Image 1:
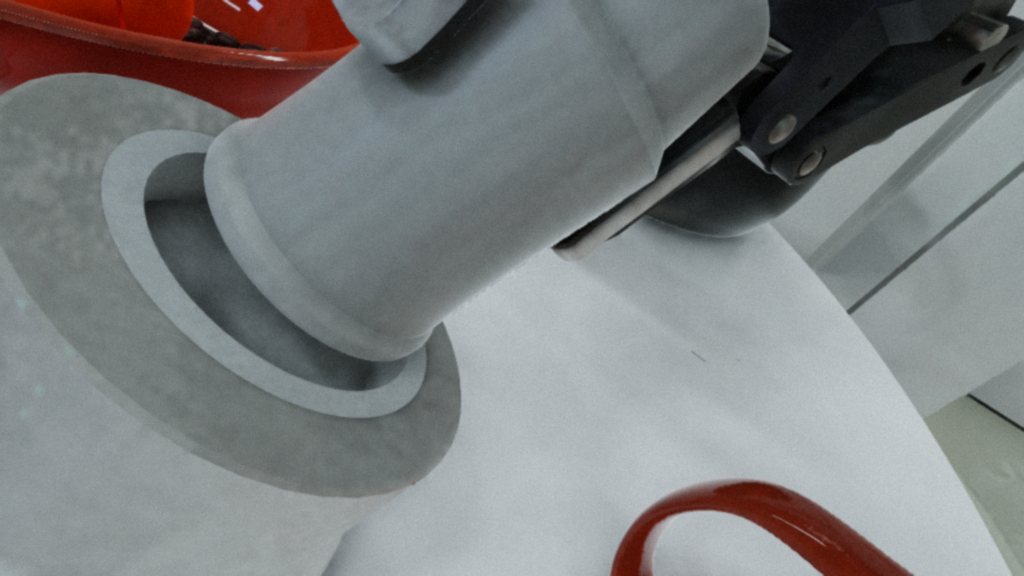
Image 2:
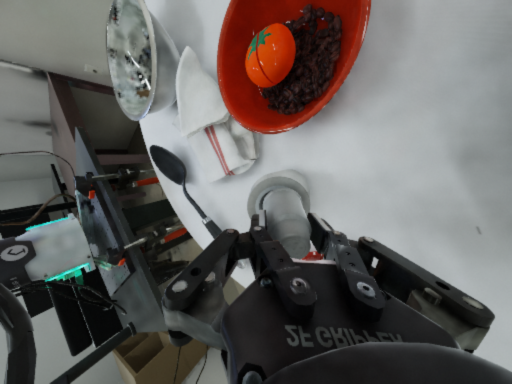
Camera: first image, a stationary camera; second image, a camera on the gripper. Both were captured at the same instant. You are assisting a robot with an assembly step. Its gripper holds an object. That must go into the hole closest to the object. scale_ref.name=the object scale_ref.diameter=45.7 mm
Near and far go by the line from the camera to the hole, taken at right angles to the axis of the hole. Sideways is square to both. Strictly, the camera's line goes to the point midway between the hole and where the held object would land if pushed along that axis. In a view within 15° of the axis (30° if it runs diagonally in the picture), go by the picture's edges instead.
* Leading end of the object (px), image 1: [331, 246]
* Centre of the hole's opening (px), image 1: [304, 267]
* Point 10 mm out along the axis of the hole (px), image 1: [347, 228]
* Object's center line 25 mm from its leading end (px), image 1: [444, 163]
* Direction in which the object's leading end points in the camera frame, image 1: [-0.82, 0.51, 0.27]
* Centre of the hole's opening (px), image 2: [278, 207]
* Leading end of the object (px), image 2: [282, 204]
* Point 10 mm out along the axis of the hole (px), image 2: [278, 211]
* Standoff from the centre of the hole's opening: 2.8 mm
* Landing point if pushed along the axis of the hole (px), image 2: [282, 204]
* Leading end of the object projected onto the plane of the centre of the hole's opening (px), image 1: [320, 256]
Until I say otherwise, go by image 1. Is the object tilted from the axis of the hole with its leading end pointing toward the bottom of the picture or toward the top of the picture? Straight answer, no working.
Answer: Up
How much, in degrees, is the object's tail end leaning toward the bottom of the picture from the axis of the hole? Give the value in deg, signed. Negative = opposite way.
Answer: 5
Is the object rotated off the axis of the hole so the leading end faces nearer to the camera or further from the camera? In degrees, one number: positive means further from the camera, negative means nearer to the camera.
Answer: 4
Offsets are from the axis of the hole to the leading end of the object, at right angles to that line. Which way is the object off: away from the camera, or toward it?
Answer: away
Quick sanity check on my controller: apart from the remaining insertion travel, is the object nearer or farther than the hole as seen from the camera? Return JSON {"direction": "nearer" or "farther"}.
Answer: {"direction": "farther"}
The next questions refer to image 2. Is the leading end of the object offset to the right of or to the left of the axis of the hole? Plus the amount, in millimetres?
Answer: 5.3 mm right
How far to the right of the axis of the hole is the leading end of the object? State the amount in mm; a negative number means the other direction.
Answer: 5.3
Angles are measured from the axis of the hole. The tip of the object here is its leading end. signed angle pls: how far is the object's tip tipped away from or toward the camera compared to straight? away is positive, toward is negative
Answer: -6°
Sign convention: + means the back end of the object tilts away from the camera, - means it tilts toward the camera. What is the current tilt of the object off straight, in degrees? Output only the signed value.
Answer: +6
